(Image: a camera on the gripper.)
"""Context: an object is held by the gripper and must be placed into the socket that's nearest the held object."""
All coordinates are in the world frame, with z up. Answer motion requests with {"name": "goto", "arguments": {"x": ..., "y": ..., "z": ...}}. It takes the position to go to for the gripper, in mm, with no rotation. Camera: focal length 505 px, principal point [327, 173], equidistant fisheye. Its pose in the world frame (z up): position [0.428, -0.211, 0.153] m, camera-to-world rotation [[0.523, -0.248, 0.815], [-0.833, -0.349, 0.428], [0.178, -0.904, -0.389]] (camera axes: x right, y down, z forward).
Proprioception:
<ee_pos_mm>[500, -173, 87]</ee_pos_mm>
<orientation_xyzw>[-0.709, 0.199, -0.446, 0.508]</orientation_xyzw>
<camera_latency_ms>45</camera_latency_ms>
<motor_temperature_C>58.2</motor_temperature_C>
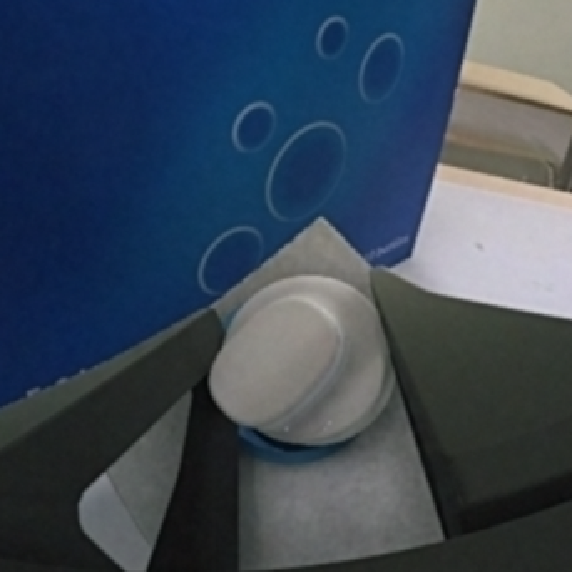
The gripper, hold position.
{"name": "goto", "arguments": {"x": 500, "y": -173, "z": 87}}
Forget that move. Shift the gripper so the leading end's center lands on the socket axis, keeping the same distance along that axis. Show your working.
Now at [500, -173, 87]
Move by [-3, 5, -2]
x: 500 - 3 = 497
y: -173 + 5 = -168
z: 87 - 2 = 85
Final answer: {"name": "goto", "arguments": {"x": 497, "y": -168, "z": 85}}
